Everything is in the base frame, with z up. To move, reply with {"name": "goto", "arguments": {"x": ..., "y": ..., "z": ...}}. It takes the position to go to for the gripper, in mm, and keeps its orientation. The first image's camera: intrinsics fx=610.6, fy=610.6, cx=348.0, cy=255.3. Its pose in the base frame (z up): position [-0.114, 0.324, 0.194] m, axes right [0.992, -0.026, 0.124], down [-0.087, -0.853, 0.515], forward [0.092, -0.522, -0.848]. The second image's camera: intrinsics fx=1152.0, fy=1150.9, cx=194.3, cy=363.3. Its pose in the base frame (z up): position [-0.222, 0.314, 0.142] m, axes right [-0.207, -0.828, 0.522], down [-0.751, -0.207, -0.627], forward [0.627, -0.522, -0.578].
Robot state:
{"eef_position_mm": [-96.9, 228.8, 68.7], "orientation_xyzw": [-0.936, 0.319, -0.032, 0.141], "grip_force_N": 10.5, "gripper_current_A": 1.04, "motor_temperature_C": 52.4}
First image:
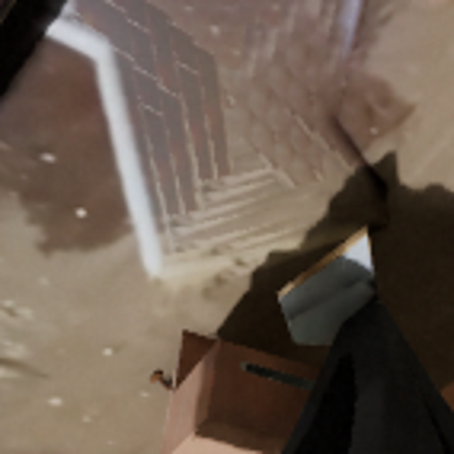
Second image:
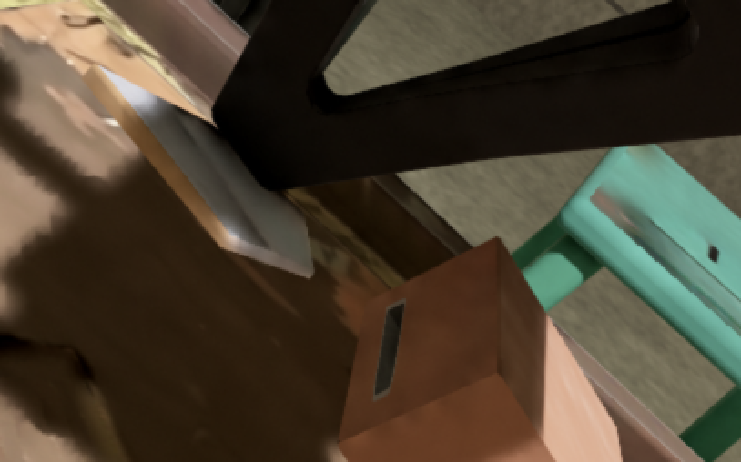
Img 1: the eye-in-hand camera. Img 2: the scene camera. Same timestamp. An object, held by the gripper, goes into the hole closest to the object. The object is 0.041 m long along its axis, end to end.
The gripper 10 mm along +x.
{"name": "goto", "arguments": {"x": -86.9, "y": 228.8, "z": 68.7}}
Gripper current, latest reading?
1.04 A
